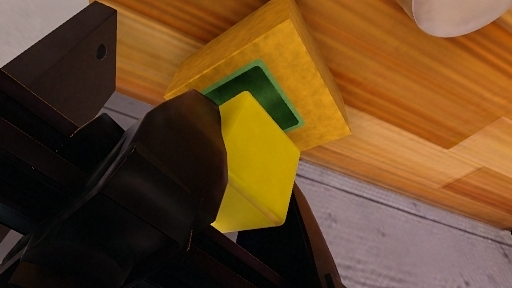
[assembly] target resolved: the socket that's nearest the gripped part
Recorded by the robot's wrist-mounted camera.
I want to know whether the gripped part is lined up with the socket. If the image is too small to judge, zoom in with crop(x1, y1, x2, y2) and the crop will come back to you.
crop(80, 0, 320, 240)
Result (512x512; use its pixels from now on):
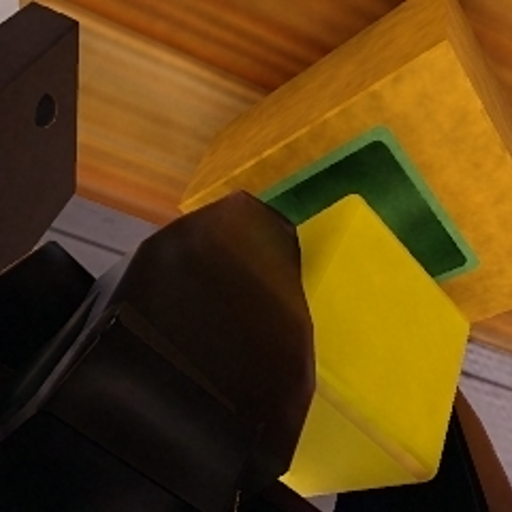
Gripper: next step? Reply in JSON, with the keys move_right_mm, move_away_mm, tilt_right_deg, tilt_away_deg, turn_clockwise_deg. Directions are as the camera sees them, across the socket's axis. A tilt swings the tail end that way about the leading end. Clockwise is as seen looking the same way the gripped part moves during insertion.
{"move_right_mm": -0.6, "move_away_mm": 2.5, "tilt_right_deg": 12, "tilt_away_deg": 0, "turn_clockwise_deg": 7}
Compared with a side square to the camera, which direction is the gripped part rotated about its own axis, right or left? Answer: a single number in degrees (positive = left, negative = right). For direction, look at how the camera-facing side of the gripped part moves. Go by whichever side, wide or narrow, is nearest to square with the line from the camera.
-31
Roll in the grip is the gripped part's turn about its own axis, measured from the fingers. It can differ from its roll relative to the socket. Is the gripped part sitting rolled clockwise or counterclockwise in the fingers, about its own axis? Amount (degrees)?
1 degree counterclockwise
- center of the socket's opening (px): [358, 239]
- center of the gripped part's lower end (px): [355, 287]
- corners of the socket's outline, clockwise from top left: [242, 214], [380, 136], [469, 263], [343, 313]
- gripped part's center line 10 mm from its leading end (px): [336, 330]
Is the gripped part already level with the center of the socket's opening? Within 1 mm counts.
no
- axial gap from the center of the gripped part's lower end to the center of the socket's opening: 15.4 mm
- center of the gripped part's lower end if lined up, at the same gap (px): [350, 297]
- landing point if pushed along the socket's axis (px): [363, 230]
